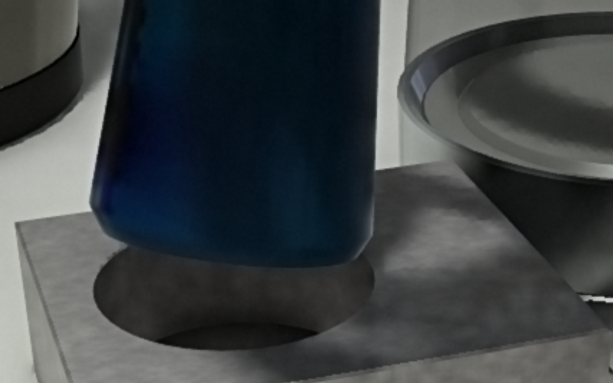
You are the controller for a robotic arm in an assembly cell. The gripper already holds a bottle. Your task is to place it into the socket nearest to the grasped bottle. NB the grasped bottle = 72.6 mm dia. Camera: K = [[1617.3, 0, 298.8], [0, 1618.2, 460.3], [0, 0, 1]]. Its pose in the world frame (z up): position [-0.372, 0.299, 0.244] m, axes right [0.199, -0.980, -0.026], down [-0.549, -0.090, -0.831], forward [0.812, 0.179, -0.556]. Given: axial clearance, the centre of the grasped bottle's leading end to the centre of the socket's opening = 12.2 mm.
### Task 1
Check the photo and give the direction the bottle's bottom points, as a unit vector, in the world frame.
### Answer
[-0.29, 0.08, -0.95]

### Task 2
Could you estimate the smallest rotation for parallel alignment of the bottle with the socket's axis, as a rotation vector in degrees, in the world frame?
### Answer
[-5, -17, 0]

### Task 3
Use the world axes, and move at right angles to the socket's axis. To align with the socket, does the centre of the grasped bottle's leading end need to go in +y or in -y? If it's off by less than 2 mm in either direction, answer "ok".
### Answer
ok

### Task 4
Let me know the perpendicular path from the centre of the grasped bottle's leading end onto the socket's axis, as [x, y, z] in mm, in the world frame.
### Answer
[0.1, -0.6, 0.0]

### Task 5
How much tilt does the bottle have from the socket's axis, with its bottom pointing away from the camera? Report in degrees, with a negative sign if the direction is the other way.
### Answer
-15

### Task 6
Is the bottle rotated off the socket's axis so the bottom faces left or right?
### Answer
Left

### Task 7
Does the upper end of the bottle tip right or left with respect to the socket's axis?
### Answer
Right
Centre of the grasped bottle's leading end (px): (229, 238)
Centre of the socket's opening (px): (234, 280)
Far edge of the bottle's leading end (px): (222, 215)
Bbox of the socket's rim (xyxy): [93, 220, 375, 350]
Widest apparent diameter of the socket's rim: 282 px
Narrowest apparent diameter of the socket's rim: 129 px
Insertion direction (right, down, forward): [0.03, 0.83, 0.56]
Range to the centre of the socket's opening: 42.5 cm
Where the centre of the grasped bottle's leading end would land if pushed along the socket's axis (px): (231, 280)
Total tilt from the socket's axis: 18°
